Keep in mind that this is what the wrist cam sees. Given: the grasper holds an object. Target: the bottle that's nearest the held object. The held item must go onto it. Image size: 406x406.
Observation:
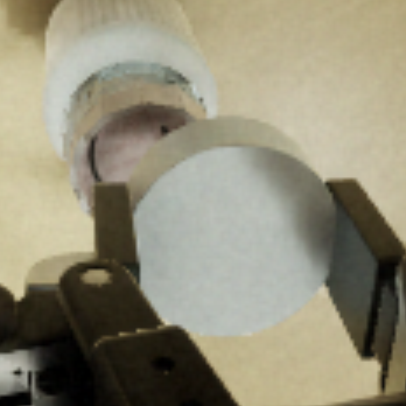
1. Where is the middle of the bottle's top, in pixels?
(147, 172)
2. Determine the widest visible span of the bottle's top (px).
155 px
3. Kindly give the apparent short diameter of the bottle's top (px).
132 px
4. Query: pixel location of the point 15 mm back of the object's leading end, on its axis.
(233, 243)
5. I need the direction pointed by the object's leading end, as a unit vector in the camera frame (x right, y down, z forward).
[-0.02, -0.35, 0.94]
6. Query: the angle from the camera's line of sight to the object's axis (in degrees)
27°
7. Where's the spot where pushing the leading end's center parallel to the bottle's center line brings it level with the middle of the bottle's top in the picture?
(203, 155)
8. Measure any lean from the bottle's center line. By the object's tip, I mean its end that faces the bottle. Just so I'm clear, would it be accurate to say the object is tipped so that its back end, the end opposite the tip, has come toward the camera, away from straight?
Yes
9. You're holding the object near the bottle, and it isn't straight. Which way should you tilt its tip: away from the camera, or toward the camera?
toward
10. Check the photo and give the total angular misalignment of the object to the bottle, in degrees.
7°
